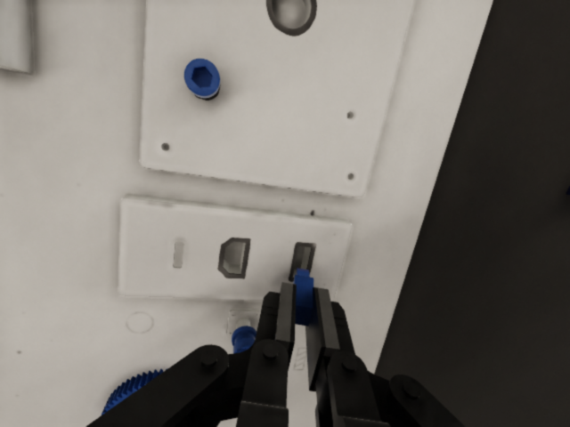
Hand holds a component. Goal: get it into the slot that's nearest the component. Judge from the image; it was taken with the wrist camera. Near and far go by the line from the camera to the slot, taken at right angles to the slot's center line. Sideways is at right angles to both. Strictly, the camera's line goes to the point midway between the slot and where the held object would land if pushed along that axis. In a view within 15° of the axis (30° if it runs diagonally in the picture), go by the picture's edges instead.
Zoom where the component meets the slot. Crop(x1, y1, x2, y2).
crop(230, 210, 360, 340)
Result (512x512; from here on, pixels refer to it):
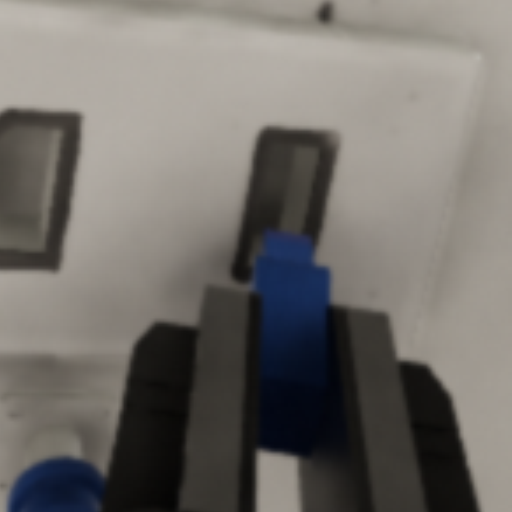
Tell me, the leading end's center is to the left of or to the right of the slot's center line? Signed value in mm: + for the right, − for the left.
-6.6
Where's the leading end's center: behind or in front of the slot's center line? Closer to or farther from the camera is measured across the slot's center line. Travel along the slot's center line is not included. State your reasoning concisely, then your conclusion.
Leading end at (275, 293), slot at (285, 208)
Gap along the axis ≈ 7.4 mm
Pushed straight in, it lands at (262, 265)
Its miss has a component of 39.3 px away from the viewer
Scale that way ≈ 6.14 px/mm
Offset = 39.3 / 6.14 = 6.4 mm
Final answer: Behind
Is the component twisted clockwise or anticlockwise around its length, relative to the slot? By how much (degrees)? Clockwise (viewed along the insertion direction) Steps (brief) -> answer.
Across its leading end, its midline runs from (252, 289) to (299, 296)
Matched to the slot, that would run from (252, 289) to (299, 297)
So it's rolled about 1° anticlockwise
Final answer: 1° anticlockwise
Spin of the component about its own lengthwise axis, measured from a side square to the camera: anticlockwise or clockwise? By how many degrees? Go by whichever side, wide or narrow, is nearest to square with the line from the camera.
13° clockwise
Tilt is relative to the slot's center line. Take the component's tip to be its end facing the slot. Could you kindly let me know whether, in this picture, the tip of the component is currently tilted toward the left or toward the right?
The tip is tilted toward the right.
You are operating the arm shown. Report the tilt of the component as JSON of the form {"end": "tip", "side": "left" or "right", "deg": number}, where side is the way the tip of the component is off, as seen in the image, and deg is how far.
{"end": "tip", "side": "right", "deg": 12}
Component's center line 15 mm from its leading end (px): (278, 358)
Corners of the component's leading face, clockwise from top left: (264, 228), (312, 236), (286, 355), (240, 347)
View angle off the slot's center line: 31°
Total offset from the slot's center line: 9.2 mm
